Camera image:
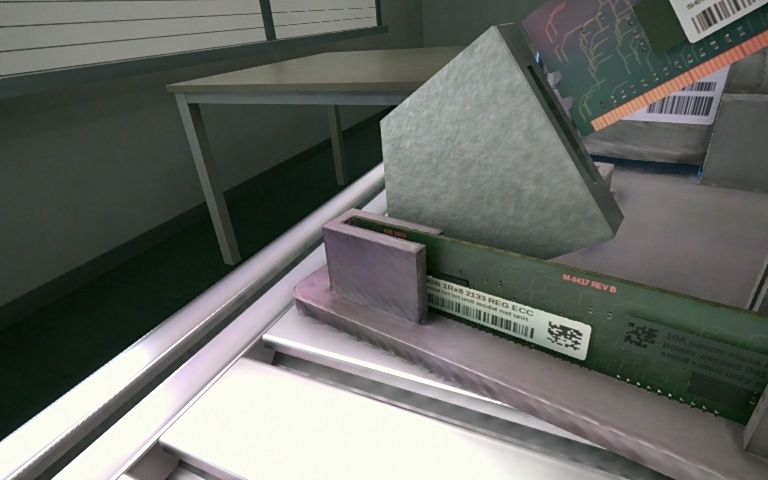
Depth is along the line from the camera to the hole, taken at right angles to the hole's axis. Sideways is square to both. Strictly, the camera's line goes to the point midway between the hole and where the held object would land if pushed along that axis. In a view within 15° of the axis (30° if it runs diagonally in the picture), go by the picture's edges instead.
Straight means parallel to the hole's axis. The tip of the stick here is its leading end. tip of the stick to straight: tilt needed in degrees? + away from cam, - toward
+8.6°
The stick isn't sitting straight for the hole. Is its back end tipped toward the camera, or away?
Away
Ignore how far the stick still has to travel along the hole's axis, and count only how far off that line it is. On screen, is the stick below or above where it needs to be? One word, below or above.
above
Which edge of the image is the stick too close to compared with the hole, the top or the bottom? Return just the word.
top
